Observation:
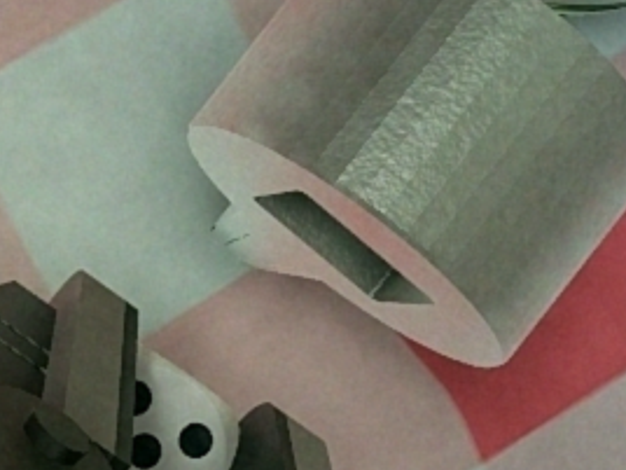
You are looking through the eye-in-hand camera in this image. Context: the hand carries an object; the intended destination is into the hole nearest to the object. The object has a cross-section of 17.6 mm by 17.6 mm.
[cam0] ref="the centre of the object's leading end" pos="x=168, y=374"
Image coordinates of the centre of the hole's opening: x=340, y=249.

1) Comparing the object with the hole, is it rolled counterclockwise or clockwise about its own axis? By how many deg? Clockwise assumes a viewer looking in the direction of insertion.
clockwise, 1.1 degrees

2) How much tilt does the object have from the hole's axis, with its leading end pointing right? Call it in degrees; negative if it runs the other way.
-4.7

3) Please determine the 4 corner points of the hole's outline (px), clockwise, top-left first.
x=250, y=197, x=301, y=189, x=438, y=305, x=374, y=301

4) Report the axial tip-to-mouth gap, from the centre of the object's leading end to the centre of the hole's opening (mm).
24 mm

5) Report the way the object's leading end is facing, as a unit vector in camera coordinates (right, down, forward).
[0.55, -0.83, 0.06]

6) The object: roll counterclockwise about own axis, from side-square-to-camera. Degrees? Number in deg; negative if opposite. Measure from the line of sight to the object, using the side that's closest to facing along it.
-14.1

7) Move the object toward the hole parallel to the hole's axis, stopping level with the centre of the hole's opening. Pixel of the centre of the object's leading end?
x=311, y=191

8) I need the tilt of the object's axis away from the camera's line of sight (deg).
81.6 degrees

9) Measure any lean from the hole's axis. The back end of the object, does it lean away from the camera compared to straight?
No

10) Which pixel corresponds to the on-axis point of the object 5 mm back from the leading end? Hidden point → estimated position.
x=141, y=415

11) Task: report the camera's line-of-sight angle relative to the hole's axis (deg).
78.0 degrees

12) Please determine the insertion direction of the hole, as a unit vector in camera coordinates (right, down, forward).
[0.62, -0.79, -0.01]

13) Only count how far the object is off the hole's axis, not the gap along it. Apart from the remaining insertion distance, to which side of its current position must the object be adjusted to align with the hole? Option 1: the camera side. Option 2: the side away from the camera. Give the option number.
2

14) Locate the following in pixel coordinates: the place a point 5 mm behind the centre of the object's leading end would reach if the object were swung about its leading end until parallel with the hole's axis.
x=138, y=412
